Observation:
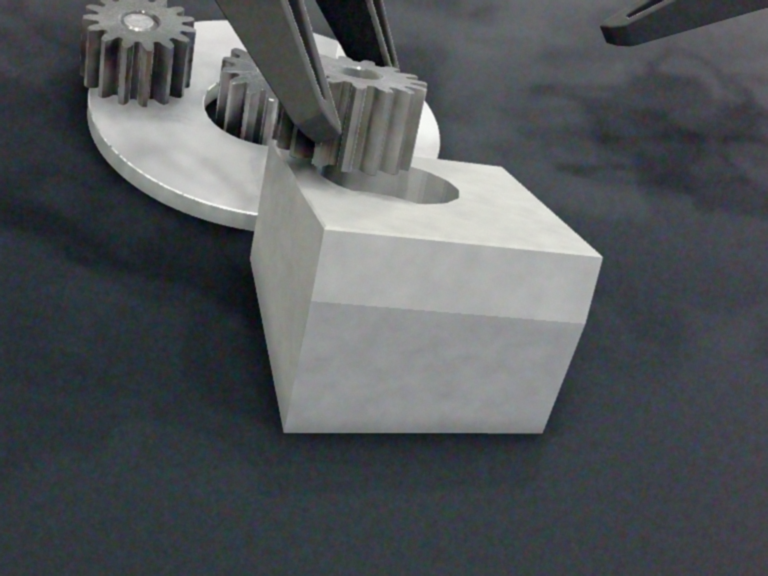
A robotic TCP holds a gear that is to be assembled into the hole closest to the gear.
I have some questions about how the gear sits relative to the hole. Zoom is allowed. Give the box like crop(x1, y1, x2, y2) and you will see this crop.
crop(180, 0, 580, 400)
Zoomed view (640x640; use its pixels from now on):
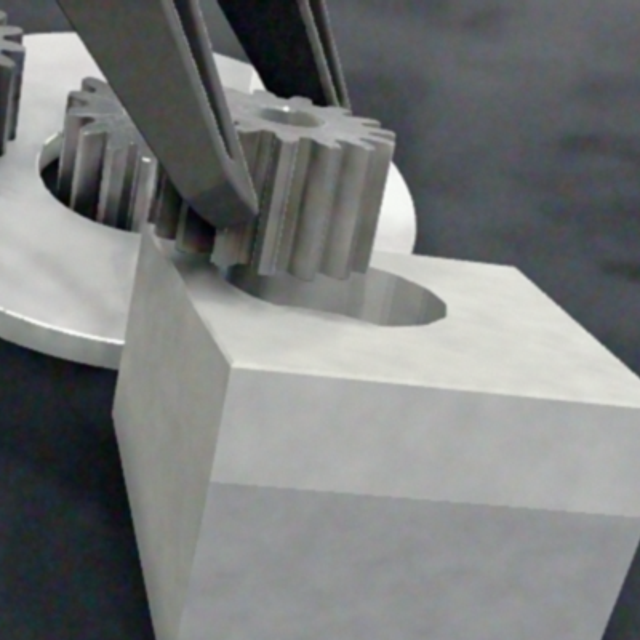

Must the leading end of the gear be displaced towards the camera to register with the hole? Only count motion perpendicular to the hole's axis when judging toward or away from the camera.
no

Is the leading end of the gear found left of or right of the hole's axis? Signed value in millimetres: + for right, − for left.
-15

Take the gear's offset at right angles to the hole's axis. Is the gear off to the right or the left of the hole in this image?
The left

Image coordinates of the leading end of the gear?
(260, 244)

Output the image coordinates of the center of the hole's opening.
(333, 287)

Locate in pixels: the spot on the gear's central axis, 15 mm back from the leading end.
(275, 168)

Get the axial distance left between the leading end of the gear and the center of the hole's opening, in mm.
8

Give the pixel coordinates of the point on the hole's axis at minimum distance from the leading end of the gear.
(340, 249)

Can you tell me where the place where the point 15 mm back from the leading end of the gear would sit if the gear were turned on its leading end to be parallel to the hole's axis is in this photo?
(275, 167)

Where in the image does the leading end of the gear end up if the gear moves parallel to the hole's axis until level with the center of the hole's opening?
(253, 283)

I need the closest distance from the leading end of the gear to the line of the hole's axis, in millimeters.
17
